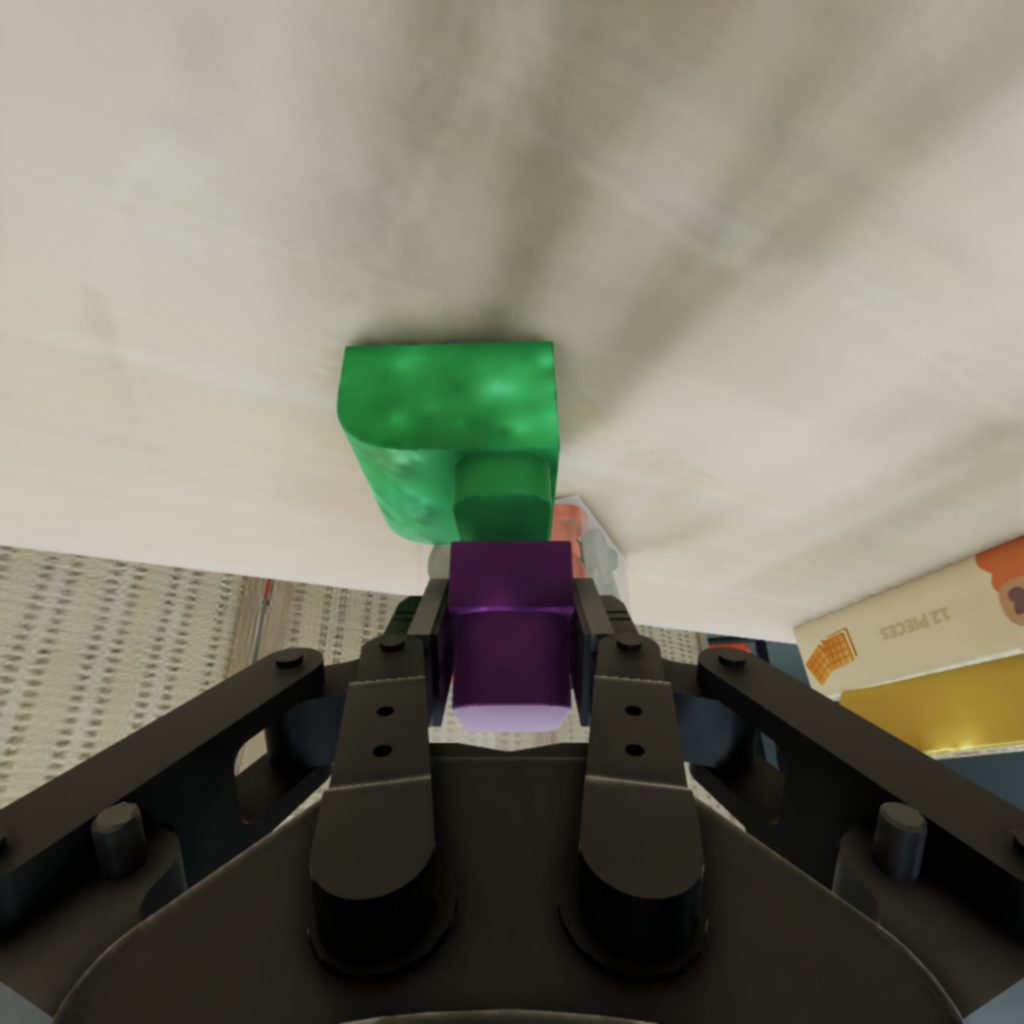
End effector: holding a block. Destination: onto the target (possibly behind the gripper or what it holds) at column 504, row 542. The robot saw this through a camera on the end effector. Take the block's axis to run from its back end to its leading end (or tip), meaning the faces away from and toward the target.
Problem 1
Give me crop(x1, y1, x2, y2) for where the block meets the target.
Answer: crop(350, 400, 770, 820)
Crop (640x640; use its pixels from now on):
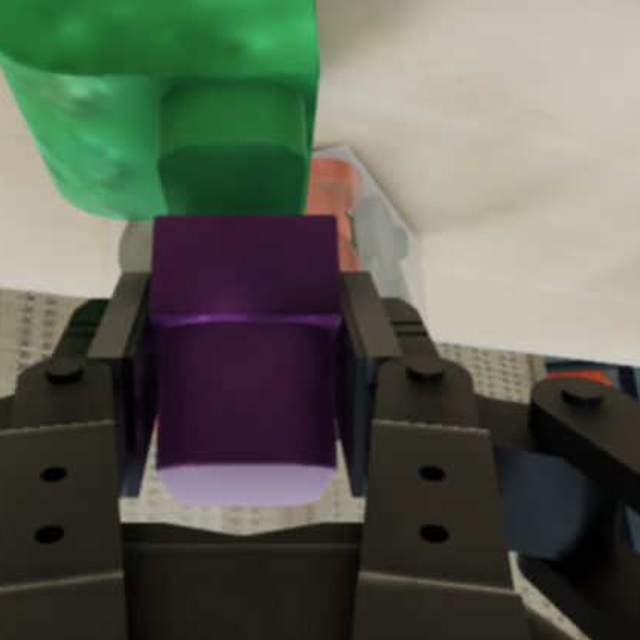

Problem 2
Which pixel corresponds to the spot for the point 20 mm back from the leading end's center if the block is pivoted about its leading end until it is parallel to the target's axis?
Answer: [247, 379]

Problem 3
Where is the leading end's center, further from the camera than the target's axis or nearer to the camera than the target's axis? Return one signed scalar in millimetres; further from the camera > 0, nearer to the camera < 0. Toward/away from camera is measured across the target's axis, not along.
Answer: 3.0

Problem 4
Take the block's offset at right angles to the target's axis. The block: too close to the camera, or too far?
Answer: Too far

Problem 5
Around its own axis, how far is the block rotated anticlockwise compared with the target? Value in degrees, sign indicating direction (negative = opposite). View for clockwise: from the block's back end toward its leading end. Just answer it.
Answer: -1

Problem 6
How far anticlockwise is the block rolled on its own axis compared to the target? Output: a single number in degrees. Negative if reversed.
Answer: -1

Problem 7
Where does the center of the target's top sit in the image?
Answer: [235, 216]

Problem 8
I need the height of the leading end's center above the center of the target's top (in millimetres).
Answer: 12.1 mm

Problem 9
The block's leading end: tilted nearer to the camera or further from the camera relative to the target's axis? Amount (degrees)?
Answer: Nearer, 1°

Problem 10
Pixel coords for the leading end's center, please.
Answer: [245, 278]

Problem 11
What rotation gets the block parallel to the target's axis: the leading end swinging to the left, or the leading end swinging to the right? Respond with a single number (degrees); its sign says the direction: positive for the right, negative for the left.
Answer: -1

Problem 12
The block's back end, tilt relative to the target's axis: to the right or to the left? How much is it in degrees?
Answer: Left, 1°

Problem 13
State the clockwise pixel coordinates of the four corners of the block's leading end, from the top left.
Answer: [152, 214], [337, 213], [312, 324], [179, 325]

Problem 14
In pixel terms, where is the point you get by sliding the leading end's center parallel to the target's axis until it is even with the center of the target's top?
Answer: [244, 222]

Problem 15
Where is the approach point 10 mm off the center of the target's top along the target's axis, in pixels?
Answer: [235, 263]
